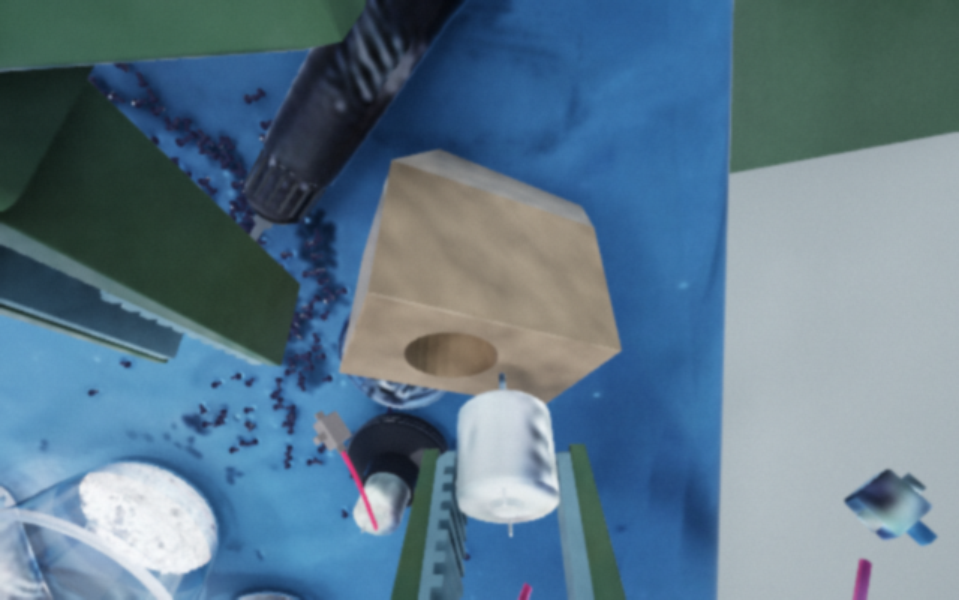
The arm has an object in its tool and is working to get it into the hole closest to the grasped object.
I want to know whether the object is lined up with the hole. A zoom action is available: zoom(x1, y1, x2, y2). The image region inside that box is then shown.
zoom(290, 120, 770, 600)
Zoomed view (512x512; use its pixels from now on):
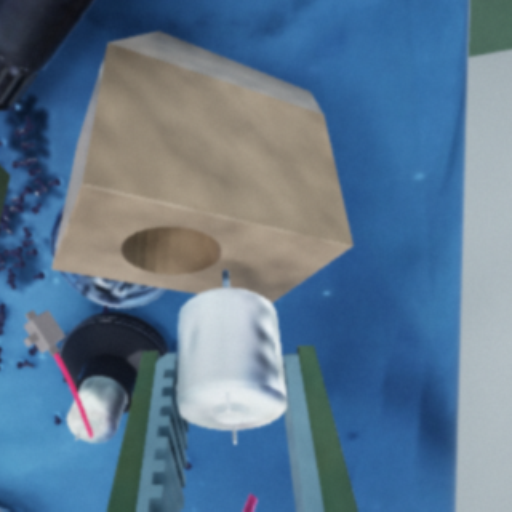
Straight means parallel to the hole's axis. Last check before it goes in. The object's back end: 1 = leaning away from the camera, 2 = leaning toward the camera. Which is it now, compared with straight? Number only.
2
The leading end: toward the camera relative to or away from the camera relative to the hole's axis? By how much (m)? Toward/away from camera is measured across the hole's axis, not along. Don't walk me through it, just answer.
0.0035 m away
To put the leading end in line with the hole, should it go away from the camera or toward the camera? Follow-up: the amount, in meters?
0.0035 m toward
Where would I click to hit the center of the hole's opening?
(171, 252)
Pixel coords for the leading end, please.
(225, 271)
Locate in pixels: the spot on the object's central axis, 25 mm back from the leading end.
(229, 360)
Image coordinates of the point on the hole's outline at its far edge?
(173, 274)
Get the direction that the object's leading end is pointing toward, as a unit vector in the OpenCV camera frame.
[0.01, -0.69, 0.73]
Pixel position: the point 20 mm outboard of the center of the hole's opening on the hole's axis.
(168, 326)
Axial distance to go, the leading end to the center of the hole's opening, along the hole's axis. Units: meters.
0.0038 m
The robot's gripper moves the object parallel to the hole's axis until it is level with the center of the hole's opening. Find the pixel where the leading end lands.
(225, 258)
